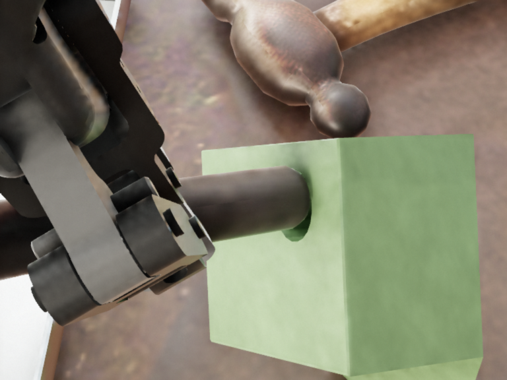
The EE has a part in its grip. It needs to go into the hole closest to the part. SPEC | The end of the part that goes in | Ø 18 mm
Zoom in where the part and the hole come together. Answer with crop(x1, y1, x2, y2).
crop(170, 130, 360, 320)
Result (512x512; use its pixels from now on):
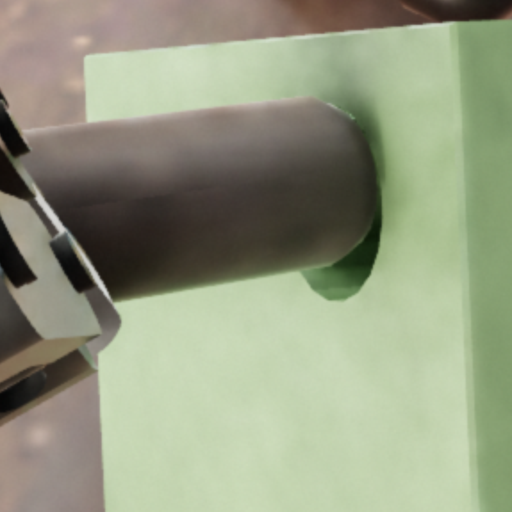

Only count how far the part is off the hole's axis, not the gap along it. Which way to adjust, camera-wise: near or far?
Far.

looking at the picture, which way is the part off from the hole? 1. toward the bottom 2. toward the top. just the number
2

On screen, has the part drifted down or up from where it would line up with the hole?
Up

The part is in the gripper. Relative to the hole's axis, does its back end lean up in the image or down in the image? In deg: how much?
4.3° down

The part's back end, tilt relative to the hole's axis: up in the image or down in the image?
down
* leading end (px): (337,177)
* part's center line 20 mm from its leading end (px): (171,202)
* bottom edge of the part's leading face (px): (347,255)
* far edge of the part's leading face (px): (296,180)
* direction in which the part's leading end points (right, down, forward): [0.86, -0.12, 0.50]
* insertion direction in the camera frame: [0.88, -0.05, 0.47]
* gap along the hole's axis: 1 mm
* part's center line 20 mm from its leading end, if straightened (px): (166,187)
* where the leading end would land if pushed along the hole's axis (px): (345,177)
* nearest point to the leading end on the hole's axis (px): (323,203)
